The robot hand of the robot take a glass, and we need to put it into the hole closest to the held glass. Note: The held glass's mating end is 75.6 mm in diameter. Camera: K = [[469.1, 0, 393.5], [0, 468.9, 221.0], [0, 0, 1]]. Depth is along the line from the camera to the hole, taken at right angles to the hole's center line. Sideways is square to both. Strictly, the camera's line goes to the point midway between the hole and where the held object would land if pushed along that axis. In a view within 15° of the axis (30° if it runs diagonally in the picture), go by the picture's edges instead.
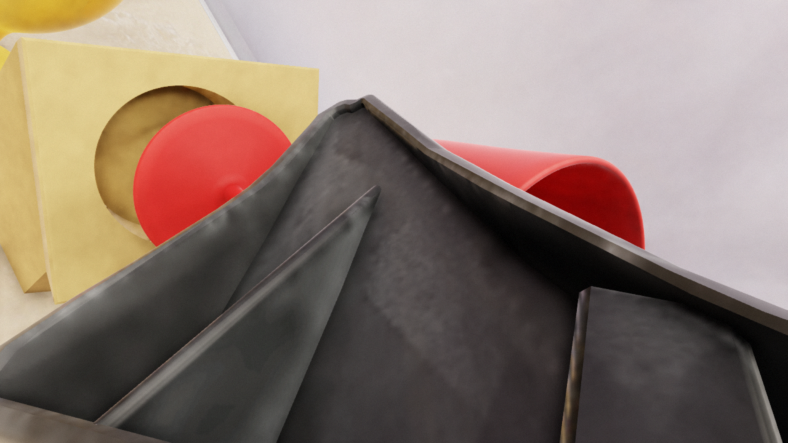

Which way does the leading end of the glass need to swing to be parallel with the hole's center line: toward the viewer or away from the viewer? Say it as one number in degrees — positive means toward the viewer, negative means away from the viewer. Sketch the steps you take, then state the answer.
If it were straight, the glass would be seen about 23° from end-on
It's seen about 24° from end-on
Its back end leans 24 - 23 = 1° away from the viewer, so its leading end points toward the viewer
Final answer: -1
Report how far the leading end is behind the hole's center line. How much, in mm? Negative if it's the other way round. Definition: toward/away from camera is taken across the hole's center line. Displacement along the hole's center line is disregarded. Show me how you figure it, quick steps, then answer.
Leading end at (224, 189), hole at (188, 169)
Gap along the axis ≈ 24.6 mm
Pushed straight in, it lands at (206, 179)
Its miss has a component of 20.6 px away from the viewer
Scale that way ≈ 2.09 px/mm
Offset = 20.6 / 2.09 = 9.9 mm
Final answer: 9.9
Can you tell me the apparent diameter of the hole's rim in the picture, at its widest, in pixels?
171
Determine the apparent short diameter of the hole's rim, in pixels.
160
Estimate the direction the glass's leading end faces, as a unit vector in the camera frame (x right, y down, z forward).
[-0.64, -0.26, 0.72]
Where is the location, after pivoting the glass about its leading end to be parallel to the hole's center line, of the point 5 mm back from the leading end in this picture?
(228, 191)
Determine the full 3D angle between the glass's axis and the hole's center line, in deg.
1
